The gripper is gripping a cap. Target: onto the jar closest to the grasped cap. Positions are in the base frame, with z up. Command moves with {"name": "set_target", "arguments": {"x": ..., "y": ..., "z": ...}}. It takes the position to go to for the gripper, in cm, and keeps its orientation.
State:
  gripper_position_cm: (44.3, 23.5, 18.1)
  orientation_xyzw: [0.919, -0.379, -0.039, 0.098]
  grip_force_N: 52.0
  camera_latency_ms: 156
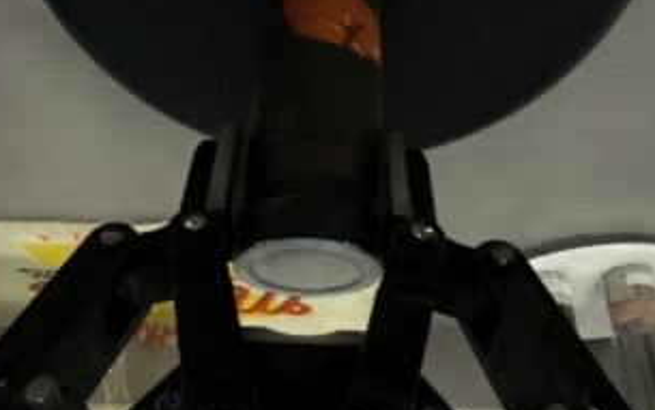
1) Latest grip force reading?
52.0 N
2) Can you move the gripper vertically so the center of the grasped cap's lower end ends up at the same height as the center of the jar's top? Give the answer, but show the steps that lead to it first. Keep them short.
Now at (44.3, 23.5, 18.1)
Move by (0.0, 0.0, -0.7)
x: 44.3 + 0.0 = 44.3
y: 23.5 + 0.0 = 23.5
z: 18.1 - 0.7 = 17.4
=> {"name": "set_target", "arguments": {"x": 44.3, "y": 23.5, "z": 17.4}}
